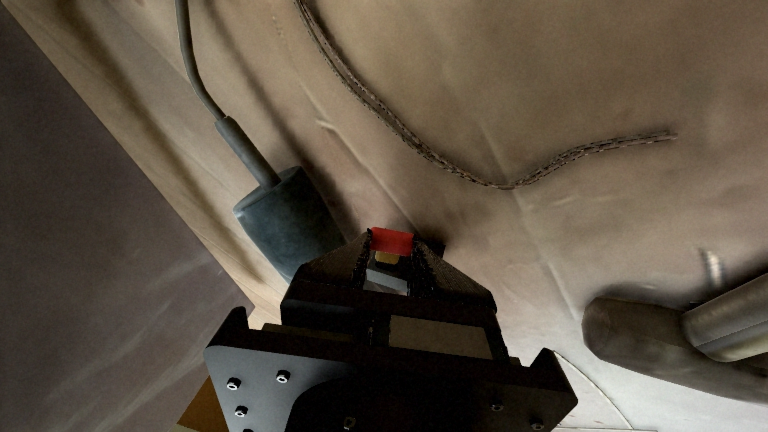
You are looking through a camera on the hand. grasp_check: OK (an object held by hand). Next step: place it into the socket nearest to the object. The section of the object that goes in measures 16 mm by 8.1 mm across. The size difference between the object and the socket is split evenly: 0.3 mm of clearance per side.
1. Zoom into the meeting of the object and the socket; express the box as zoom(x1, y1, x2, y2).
zoom(340, 210, 440, 310)
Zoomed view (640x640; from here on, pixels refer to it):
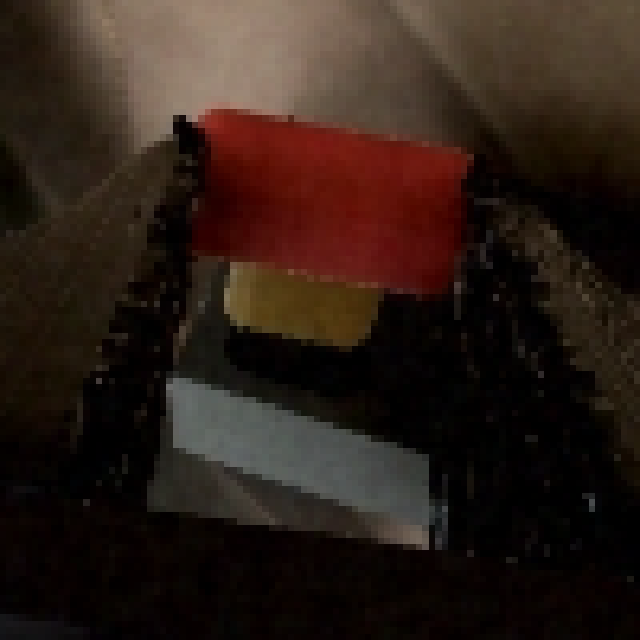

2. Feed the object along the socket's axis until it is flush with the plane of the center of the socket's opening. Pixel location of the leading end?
(296, 366)

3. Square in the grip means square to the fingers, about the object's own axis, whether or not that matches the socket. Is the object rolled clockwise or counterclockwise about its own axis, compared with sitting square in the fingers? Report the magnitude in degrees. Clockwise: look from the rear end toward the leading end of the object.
clockwise, 2 degrees

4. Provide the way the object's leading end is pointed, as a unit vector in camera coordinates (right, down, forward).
[-0.11, 0.59, 0.80]

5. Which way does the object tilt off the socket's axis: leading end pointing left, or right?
left

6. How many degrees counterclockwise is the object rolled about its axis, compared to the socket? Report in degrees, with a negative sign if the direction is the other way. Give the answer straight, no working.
12

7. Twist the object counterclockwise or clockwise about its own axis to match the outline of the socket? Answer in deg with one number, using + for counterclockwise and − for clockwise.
-12

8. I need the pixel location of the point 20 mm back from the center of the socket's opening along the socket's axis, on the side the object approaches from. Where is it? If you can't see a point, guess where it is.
(301, 250)

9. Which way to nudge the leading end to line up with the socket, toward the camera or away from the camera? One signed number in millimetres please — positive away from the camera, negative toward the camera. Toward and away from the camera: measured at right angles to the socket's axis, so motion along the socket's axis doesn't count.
2

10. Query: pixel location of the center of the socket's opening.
(298, 351)

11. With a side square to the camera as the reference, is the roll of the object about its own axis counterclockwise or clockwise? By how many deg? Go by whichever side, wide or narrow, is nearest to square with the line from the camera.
counterclockwise, 5 degrees

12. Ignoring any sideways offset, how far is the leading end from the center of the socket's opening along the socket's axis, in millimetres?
11 mm

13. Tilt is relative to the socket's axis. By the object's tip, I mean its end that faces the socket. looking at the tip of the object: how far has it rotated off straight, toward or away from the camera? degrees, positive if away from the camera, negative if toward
+5°

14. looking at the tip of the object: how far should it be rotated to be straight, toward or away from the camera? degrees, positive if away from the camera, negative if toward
-5°

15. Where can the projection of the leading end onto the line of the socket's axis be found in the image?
(300, 299)

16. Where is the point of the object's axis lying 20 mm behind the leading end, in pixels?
(320, 221)

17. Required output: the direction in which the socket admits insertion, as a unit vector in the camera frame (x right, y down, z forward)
[-0.01, 0.67, 0.74]
